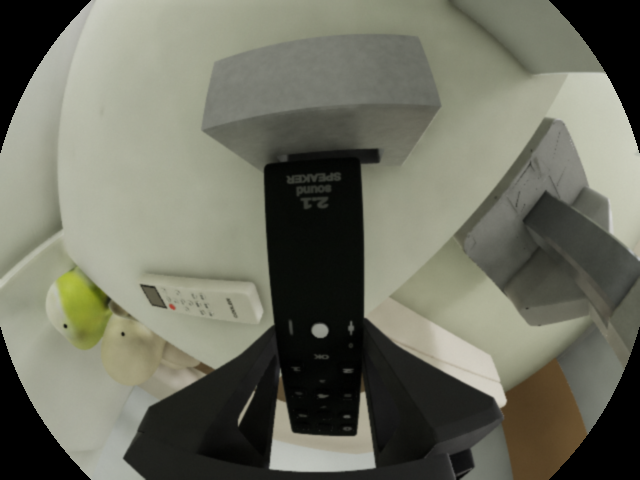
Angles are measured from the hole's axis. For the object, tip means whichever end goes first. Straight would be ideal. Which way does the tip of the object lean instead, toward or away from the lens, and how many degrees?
Toward the lens, 5°
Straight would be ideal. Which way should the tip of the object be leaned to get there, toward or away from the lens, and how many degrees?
Away from the lens, 5°
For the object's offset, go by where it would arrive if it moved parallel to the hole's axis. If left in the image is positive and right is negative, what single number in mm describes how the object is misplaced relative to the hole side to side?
+8.0 mm
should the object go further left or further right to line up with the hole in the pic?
further right
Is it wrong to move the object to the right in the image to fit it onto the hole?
No
